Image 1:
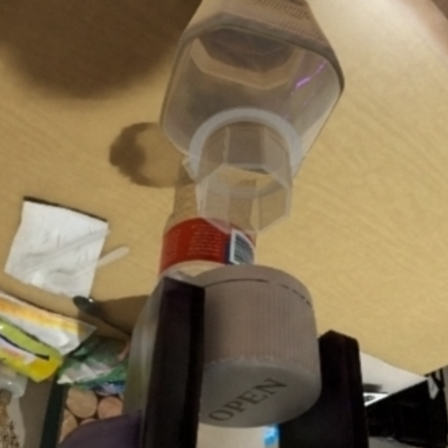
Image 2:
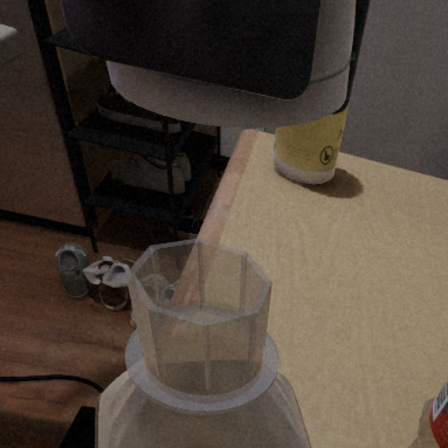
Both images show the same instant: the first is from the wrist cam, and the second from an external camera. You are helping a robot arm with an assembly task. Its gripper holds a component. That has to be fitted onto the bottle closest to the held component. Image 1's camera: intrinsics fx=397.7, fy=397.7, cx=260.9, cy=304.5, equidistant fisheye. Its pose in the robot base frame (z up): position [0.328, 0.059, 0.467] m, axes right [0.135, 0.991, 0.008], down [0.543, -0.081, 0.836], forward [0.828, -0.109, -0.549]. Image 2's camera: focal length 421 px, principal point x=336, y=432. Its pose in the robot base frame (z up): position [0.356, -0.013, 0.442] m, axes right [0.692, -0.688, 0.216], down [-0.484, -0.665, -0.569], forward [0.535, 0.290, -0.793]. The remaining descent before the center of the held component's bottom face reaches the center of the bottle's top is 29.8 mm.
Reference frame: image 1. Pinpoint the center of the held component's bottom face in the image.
x=242, y=313
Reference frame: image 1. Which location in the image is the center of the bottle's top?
x=244, y=201
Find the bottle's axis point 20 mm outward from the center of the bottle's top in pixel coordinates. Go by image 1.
x=242, y=262
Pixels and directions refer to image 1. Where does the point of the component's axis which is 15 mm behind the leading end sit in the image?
x=244, y=373
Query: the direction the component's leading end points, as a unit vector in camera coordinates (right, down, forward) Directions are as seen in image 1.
[-0.06, -0.78, 0.63]
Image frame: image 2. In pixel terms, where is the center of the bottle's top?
x=202, y=277
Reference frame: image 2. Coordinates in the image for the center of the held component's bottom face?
x=233, y=81
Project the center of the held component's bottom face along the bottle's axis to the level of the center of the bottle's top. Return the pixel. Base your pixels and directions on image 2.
x=230, y=272
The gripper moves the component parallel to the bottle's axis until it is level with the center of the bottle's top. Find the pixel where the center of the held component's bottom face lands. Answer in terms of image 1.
x=244, y=217
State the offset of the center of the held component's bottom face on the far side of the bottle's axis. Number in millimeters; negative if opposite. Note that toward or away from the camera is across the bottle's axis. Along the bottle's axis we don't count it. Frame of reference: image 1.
+5.7
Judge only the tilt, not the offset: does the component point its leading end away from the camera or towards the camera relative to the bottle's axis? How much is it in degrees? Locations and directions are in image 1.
5.7° away
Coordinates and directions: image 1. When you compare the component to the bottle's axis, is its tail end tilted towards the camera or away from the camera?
Towards
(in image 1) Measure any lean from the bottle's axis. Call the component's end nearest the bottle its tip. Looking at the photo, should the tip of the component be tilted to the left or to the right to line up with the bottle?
To the right.
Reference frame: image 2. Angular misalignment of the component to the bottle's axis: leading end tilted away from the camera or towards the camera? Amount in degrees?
0.1° away
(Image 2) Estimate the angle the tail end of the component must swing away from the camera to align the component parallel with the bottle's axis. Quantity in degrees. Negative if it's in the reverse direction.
+0.1
